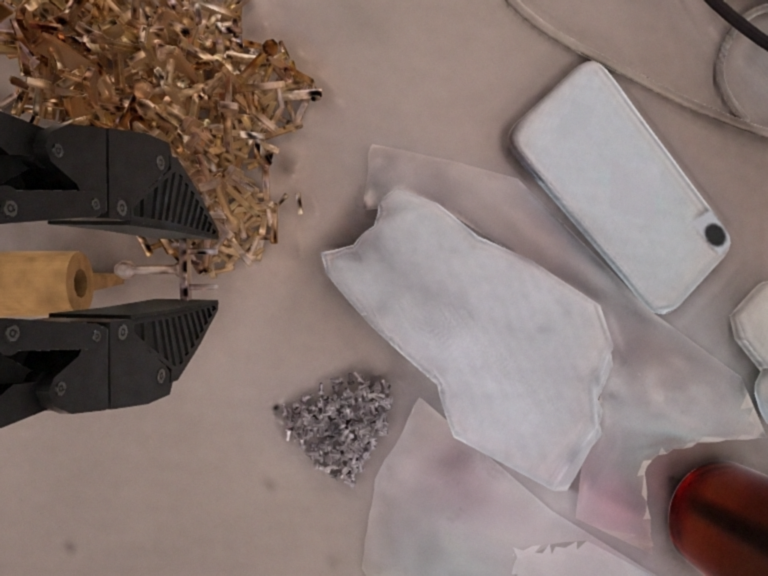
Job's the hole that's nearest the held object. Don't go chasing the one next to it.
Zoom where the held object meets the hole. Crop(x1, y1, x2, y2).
crop(40, 210, 190, 360)
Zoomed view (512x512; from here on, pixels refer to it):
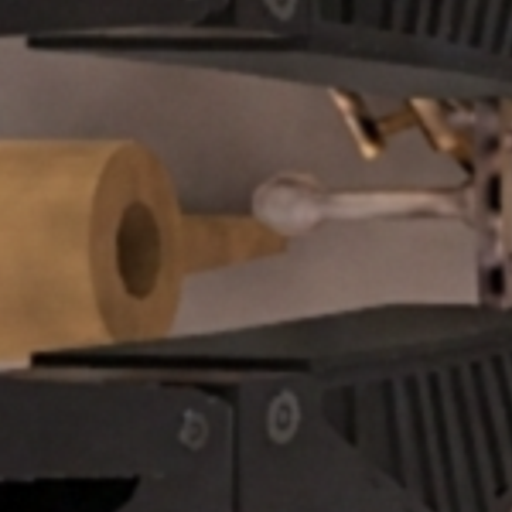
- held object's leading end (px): (259, 204)
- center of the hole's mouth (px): (139, 250)
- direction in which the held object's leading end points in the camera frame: [-0.99, 0.02, -0.17]
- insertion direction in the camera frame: [-0.98, 0.02, -0.19]
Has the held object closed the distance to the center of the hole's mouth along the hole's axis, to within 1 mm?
no
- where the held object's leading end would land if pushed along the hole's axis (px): (159, 205)
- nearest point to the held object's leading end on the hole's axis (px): (241, 248)
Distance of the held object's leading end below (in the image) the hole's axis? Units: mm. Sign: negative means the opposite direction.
-5.2
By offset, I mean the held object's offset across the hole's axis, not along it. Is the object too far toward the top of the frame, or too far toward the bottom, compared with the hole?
Too far toward the top
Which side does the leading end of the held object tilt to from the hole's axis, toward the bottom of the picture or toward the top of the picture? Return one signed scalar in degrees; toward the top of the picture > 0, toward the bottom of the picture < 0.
0
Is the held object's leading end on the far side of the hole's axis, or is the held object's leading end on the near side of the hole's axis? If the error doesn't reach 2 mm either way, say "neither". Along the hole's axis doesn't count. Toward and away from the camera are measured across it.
far side
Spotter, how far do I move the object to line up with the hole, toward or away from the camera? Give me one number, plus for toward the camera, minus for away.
+6.0 mm
